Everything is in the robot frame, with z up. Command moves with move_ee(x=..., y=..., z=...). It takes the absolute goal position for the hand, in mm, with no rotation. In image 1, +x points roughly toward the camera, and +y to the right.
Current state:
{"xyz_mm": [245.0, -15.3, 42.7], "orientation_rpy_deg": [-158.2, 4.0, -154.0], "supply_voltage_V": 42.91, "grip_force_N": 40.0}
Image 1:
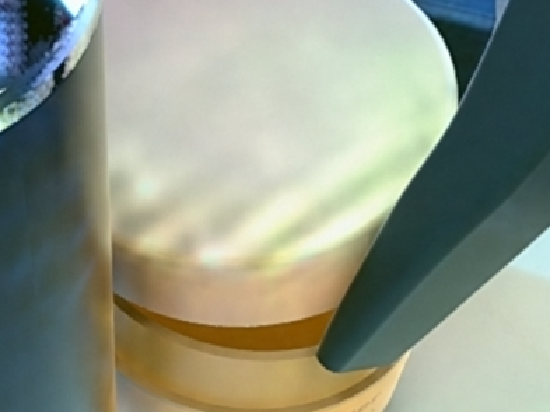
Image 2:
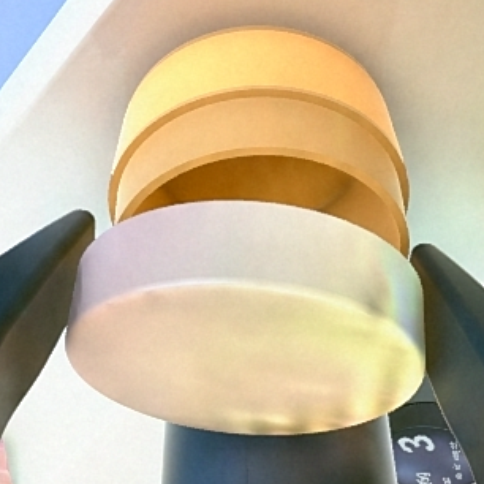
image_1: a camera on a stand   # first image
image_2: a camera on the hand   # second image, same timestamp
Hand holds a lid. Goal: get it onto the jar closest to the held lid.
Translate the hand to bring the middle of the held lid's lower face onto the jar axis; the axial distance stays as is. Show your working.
Now at [245.0, -15.3, 42.7]
Move by [2.8, 0.8, 0.0]
x: 245.0 + 2.8 = 247.8
y: -15.3 + 0.8 = -14.5
z: 42.7 + 0.0 = 42.7
=> move_ee(x=247.8, y=-14.5, z=42.7)

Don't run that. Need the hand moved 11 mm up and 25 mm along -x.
move_ee(x=220.0, y=-15.3, z=53.7)
